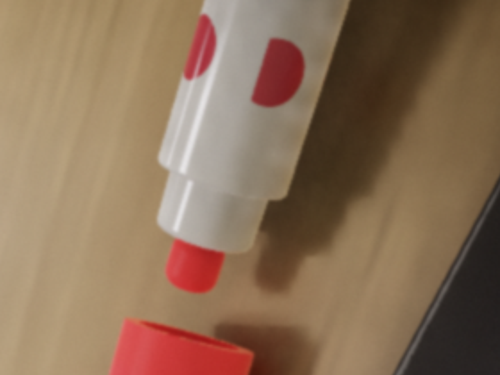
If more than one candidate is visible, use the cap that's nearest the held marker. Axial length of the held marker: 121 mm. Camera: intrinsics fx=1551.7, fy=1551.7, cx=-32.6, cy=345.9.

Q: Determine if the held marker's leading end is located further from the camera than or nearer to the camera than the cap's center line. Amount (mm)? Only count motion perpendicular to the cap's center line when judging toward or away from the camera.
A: Can't tell exactly from this view: somewhere between 4.0 mm nearer and 11.0 mm further. I'd look again from closer, or from another side.

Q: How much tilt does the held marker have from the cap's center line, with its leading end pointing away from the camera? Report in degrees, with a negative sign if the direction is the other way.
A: 12

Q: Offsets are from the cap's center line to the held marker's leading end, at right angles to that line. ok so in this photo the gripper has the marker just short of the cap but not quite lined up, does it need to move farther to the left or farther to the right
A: farther to the right

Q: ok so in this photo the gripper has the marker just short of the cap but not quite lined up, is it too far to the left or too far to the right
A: too far to the left

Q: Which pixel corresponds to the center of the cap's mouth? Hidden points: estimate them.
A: (188, 335)

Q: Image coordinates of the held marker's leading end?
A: (187, 287)

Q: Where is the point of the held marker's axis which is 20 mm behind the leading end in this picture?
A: (232, 141)

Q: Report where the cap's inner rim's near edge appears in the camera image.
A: (188, 339)

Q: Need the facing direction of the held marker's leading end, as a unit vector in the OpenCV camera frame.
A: [-0.24, 0.92, 0.32]

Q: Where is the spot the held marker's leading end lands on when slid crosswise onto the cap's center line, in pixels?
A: (201, 292)

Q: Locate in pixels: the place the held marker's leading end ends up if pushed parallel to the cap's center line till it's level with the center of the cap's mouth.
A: (175, 331)
